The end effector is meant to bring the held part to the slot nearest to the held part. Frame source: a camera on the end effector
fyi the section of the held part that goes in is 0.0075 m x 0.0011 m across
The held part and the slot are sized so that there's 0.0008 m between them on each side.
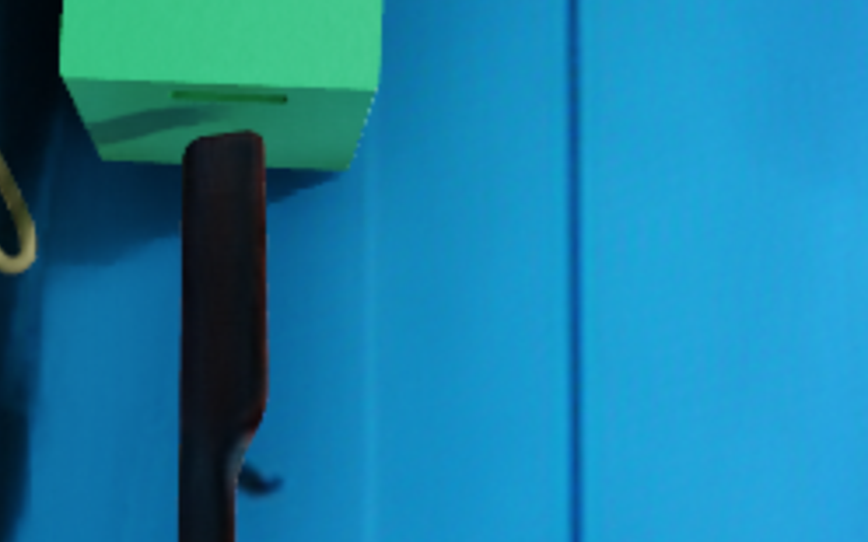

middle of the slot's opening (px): (227, 97)
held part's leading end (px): (226, 130)
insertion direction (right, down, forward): [0.06, -0.99, 0.10]
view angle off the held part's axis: 70°
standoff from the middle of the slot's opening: 0.23 cm
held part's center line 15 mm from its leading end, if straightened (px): (216, 322)
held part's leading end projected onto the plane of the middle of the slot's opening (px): (228, 101)

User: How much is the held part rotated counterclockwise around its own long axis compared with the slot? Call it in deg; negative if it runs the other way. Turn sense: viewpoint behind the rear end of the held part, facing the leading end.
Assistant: -3

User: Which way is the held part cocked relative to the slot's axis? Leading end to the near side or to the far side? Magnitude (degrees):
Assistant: 7° to the far side

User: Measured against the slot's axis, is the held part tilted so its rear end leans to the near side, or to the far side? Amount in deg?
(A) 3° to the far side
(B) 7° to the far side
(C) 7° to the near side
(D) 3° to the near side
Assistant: C

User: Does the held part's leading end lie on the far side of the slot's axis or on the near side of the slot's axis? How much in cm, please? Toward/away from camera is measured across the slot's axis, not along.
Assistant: 0.16 cm to the far side

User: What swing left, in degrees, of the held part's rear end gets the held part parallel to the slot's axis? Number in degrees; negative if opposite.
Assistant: 0
